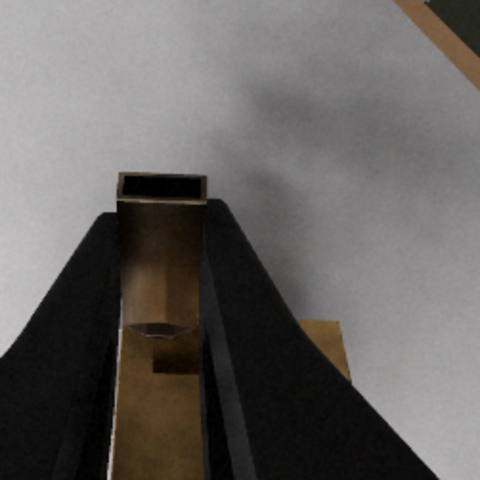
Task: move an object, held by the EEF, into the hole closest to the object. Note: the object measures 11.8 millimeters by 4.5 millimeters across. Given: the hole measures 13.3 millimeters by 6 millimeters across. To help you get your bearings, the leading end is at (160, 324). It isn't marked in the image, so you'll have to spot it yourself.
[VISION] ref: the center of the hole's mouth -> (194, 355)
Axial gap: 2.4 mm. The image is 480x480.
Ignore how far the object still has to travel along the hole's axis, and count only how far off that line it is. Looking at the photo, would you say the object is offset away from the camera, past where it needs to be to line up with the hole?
Yes

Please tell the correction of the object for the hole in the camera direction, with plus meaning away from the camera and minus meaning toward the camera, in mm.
-3 mm

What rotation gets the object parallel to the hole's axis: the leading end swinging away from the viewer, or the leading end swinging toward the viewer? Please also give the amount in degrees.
toward, 9°

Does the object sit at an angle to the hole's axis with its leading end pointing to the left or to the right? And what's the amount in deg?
0°

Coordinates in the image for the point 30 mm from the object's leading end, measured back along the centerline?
(161, 218)

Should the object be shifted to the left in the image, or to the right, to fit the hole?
It should be shifted to the right.

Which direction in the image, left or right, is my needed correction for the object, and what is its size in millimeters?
Right, 6 mm

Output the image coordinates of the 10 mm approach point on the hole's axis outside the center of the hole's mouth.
(196, 314)

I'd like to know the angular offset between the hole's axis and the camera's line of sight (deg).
33°

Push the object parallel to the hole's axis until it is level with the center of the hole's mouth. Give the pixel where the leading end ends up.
(160, 334)

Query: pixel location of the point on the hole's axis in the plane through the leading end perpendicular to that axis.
(194, 346)

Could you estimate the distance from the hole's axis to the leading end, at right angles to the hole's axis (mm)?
6 mm
